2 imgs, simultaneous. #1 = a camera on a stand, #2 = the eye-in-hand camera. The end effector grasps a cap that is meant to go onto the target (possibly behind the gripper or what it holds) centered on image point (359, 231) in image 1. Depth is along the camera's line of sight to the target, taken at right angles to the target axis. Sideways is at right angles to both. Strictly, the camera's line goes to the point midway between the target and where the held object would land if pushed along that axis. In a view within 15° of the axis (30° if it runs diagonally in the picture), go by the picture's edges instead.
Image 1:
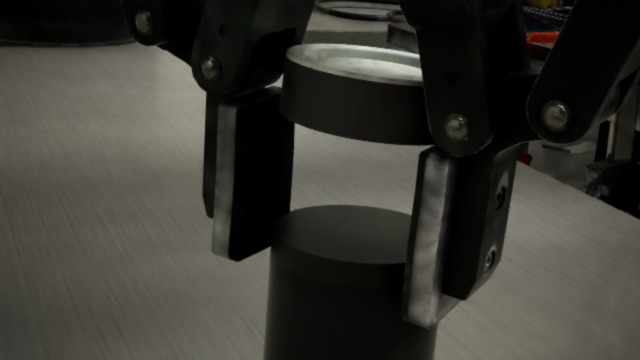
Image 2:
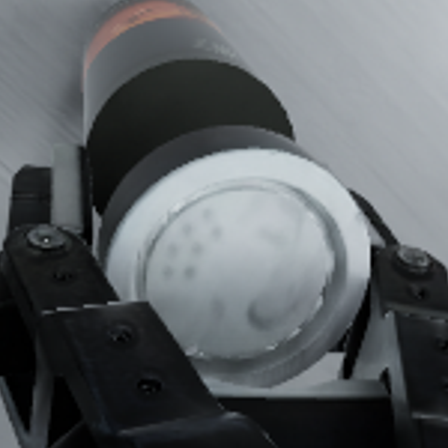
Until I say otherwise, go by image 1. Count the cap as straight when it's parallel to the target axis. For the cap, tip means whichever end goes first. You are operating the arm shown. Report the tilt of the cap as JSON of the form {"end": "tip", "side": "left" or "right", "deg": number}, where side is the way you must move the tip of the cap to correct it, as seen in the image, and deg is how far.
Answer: {"end": "tip", "side": "right", "deg": 3}
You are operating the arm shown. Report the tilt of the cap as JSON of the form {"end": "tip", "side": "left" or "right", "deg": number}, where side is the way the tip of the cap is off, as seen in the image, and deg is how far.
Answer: {"end": "tip", "side": "left", "deg": 3}
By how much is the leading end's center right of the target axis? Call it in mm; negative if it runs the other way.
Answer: 0.5
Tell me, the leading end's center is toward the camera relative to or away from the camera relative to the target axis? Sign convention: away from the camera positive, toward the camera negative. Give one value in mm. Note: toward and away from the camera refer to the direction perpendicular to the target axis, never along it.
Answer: -4.5
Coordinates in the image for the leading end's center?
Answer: (371, 120)
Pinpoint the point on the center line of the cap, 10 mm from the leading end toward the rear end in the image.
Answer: (378, 74)
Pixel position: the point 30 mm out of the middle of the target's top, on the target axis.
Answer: (370, 103)
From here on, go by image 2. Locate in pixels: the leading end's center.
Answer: (223, 247)
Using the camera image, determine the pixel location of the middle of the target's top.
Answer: (191, 164)
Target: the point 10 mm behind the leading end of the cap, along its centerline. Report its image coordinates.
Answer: (236, 275)
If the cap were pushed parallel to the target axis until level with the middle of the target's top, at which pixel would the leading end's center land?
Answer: (202, 184)
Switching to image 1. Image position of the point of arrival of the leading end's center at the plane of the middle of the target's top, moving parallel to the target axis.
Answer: (361, 238)
